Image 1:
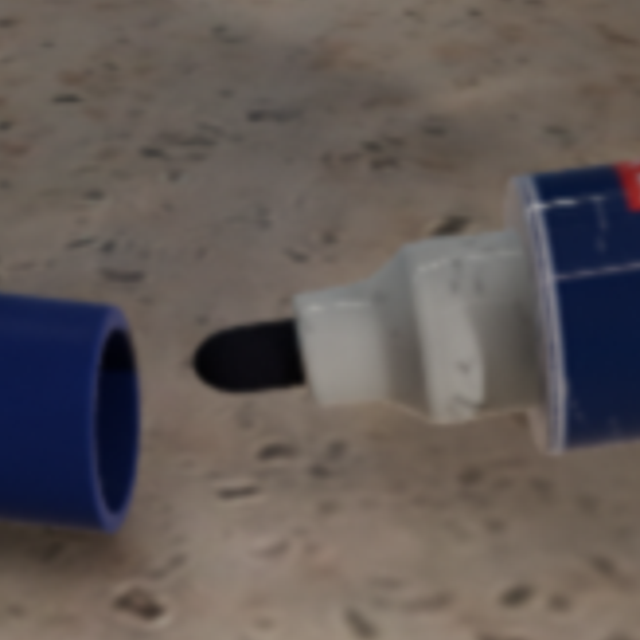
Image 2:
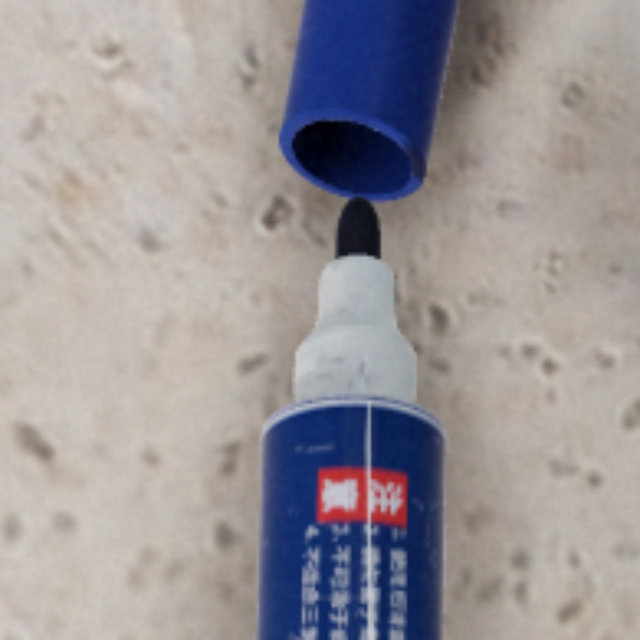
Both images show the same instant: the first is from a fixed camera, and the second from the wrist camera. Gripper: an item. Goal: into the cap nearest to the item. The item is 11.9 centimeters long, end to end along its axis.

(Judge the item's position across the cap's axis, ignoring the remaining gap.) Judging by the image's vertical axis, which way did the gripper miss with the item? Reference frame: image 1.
Up
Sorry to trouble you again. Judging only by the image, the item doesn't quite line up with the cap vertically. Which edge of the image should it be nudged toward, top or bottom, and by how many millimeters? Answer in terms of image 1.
Bottom, 4 mm
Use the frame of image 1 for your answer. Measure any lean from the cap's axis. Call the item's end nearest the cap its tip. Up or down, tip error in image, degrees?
Down 13°
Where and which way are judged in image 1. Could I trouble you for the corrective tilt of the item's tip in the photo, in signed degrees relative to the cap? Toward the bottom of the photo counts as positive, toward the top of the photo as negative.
-13°
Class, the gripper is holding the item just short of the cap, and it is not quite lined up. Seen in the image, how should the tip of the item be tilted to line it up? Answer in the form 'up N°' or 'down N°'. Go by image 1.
up 13°
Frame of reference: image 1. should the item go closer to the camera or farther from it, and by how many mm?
farther from the camera, 1 mm
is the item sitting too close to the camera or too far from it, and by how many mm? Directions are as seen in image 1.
too close to the camera, 1 mm
